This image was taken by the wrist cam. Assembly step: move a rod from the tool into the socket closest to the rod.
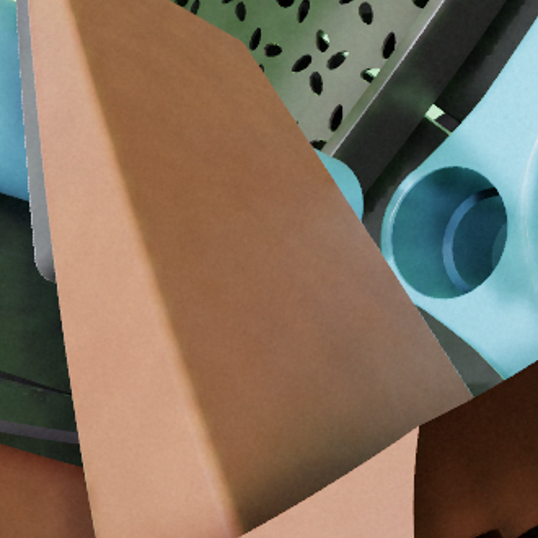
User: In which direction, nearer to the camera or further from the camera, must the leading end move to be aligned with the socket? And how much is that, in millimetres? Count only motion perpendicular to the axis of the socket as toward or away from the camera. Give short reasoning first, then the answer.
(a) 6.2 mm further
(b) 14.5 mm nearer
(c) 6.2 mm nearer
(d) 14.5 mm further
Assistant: Leading end at [318, 217], socket at [445, 232]
Gap along the axis ≈ 11.9 mm
Pushed straight in, it lands at [363, 228]
Its miss has a component of 80.4 px further from the camera
Scale that way ≈ 5.55 px/mm
Offset = 80.4 / 5.55 = 14.5 mm
Answer: b

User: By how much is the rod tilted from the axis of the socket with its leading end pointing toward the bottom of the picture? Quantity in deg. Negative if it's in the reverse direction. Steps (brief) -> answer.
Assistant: Leading end at [318, 217]
30 mm back along its center line: [158, 159]
If it were straight, that would be at [163, 176]
The difference has a component of 15.3 px toward the top of the picture
At about 8.41 px/mm, that's 15.3 / 8.41 = 1.8 mm
Its tail end leans asin(1.8 / 30) = 3° that way, so its leading end points toward the bottom of the picture
Answer: 3

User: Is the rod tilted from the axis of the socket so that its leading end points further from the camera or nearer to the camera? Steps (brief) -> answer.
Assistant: If it were straight, the rod would be seen about 38° from end-on
It's seen about 42° from end-on
Its tail end leans 42 - 38 = 4° further from the camera, so its leading end points nearer to the camera
Answer: Nearer

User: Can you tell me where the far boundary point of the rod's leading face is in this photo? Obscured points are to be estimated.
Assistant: [277, 206]

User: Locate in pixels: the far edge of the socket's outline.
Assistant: [392, 219]

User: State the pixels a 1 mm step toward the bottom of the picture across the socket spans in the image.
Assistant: 6.9

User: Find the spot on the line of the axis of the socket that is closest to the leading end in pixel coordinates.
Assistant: [404, 221]
